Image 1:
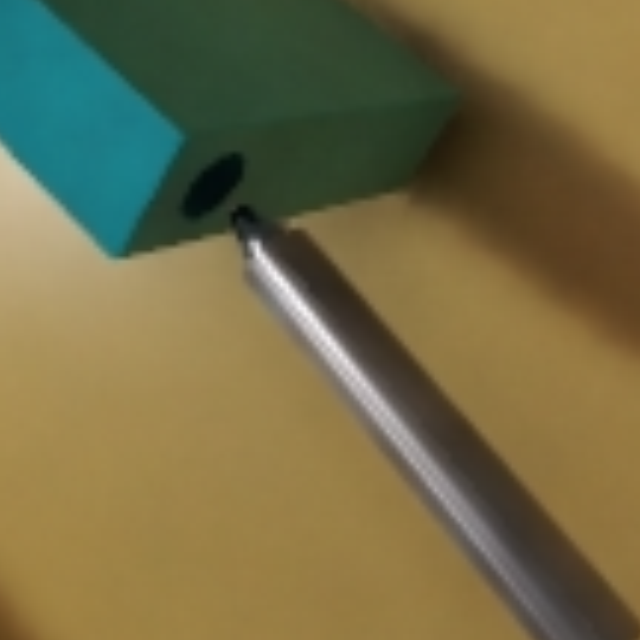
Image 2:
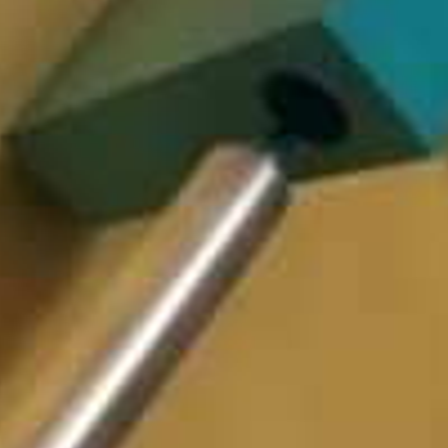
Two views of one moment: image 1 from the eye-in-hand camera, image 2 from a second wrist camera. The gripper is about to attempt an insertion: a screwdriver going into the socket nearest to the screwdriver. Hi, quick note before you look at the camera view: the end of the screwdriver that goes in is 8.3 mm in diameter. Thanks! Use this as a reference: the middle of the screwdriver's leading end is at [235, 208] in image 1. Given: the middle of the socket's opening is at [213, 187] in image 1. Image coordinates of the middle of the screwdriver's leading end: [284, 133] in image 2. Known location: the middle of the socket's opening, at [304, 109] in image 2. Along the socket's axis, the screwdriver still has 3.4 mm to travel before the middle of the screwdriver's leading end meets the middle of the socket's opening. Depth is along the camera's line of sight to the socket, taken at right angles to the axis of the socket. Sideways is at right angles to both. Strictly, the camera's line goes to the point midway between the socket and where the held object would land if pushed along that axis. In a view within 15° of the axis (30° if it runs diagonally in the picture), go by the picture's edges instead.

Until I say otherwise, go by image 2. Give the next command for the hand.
Swing the screwdriver's tail end 6.7° away from the camera, pivoting on its leading end. Then push it straight in.

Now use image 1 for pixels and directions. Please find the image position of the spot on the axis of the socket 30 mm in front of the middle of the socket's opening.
[419, 382]

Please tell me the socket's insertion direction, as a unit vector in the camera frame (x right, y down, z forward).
[-0.67, -0.56, 0.49]

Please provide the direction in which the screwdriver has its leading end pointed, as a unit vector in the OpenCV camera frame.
[-0.58, -0.61, 0.54]

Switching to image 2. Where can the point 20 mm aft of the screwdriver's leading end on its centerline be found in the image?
[179, 276]

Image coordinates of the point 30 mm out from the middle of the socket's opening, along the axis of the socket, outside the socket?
[139, 348]

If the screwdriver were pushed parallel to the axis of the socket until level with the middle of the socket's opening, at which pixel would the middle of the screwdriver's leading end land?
[300, 108]

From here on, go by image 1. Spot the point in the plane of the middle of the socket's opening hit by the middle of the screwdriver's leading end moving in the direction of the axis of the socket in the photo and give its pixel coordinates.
[214, 188]
